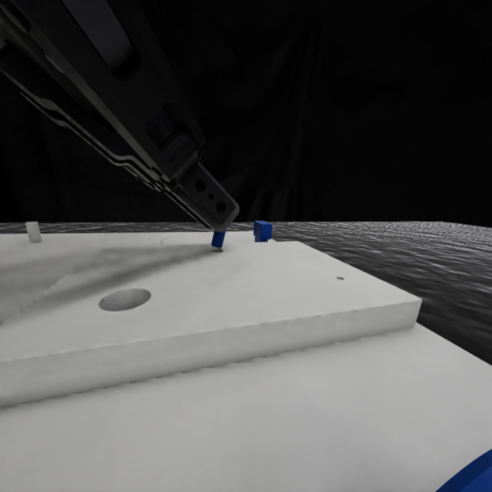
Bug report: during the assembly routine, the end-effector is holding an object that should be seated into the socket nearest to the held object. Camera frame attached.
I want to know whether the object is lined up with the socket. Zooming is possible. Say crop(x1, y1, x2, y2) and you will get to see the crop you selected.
crop(170, 190, 270, 290)
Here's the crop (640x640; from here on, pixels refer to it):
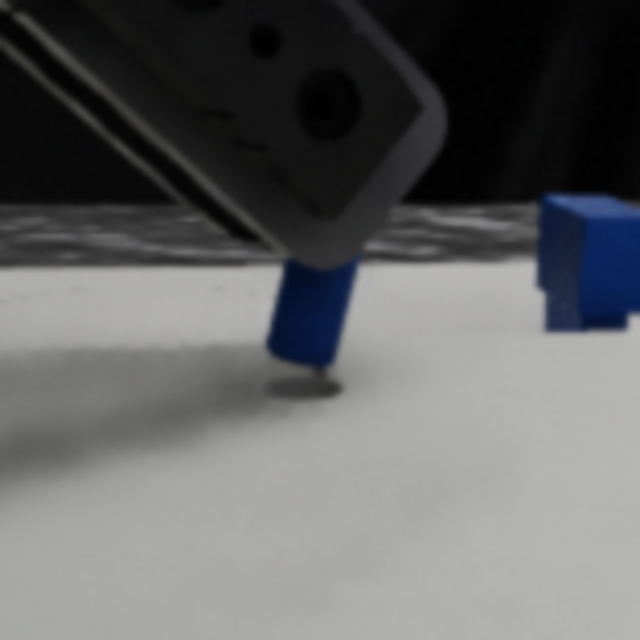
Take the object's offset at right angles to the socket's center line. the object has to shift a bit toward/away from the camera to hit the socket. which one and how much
toward, 3.5 mm
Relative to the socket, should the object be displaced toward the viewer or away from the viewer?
Toward the viewer
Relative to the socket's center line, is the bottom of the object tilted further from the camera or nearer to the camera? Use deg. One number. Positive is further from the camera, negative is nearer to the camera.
-2
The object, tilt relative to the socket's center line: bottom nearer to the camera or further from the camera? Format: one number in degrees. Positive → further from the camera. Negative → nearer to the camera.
-2
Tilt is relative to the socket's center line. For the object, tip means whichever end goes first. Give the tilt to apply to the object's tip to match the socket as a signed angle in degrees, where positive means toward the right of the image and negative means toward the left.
+13°
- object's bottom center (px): (299, 357)
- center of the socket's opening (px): (301, 386)
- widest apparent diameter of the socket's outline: 82 px
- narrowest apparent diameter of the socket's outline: 23 px
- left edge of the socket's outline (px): (259, 386)
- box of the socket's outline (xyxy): [259, 375, 341, 398]
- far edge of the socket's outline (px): (301, 375)
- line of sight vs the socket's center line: 74°
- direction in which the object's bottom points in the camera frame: [-0.26, 0.95, 0.19]
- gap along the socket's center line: 2.3 mm
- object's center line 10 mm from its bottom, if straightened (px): (300, 267)
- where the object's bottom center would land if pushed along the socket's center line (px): (299, 377)
